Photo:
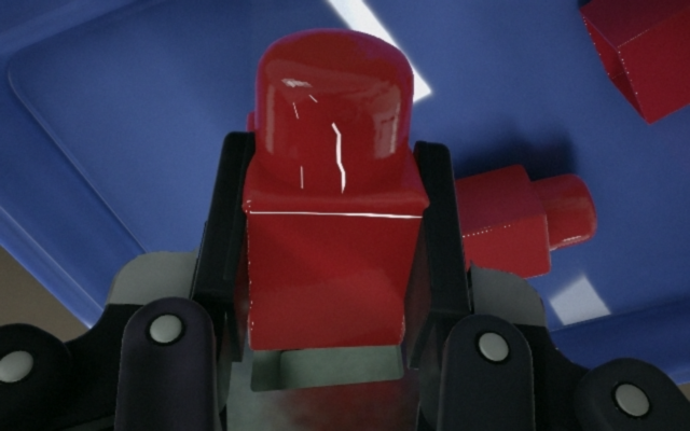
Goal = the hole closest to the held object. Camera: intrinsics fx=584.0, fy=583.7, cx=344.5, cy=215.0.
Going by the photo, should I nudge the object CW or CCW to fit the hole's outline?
Nudge it 4° CW.

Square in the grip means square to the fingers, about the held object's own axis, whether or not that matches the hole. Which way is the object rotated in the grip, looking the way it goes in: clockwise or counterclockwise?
counterclockwise

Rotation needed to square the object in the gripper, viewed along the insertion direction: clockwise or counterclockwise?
Clockwise

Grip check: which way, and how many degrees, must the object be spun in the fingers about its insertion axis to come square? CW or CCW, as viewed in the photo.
CW 6°

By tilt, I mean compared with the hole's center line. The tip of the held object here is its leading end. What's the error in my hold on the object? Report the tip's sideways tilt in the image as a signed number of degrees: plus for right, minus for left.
-10°

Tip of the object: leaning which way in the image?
Left

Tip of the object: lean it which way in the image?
Right
